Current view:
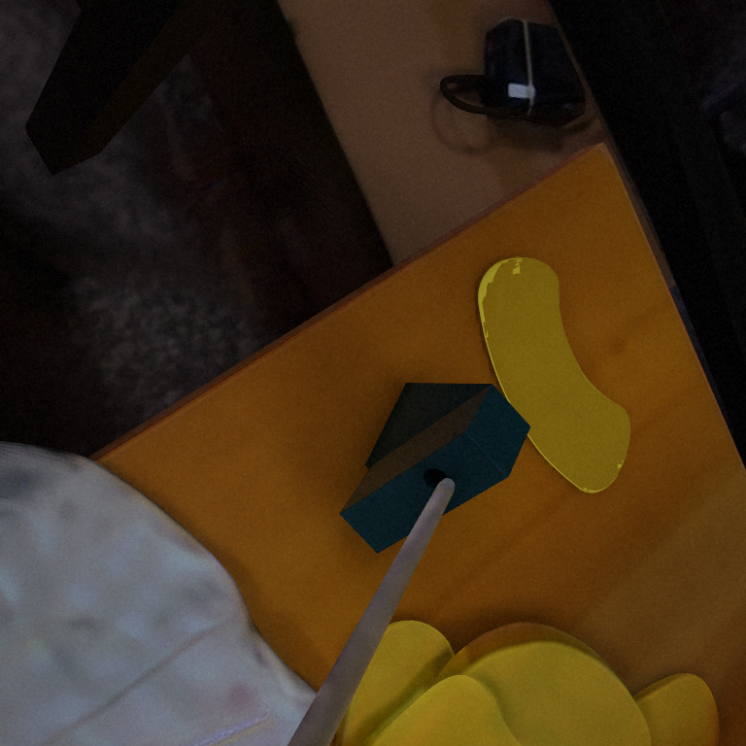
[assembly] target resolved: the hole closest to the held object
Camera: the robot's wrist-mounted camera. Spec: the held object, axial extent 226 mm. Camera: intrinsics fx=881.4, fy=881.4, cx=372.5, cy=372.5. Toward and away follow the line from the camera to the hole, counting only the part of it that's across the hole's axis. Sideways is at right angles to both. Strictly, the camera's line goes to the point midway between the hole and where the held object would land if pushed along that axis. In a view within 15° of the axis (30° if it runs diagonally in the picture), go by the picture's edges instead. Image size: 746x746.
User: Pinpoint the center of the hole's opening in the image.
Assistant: (435, 479)
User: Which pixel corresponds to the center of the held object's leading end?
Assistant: (448, 482)
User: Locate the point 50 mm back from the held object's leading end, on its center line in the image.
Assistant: (392, 587)
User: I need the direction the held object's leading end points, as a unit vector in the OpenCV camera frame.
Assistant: [0.34, -0.40, 0.85]
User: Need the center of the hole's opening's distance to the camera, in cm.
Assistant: 25.8 cm
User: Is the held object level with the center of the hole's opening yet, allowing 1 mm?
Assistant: Yes
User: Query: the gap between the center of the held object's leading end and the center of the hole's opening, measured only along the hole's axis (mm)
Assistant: 0.5 mm
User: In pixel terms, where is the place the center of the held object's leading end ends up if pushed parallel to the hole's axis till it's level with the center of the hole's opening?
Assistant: (449, 481)
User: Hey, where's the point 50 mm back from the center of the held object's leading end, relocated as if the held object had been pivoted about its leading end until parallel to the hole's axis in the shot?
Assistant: (386, 600)
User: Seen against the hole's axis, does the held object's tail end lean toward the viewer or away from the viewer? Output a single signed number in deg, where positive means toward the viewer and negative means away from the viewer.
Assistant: 5
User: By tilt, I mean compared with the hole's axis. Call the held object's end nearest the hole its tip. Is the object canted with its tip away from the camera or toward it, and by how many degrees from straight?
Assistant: Tip away from the camera, 5°
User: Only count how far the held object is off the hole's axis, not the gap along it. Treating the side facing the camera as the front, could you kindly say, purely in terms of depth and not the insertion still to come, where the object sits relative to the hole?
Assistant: In front of it
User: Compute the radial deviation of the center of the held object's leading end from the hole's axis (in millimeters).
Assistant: 4.2 mm
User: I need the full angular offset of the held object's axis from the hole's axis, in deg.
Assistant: 5°
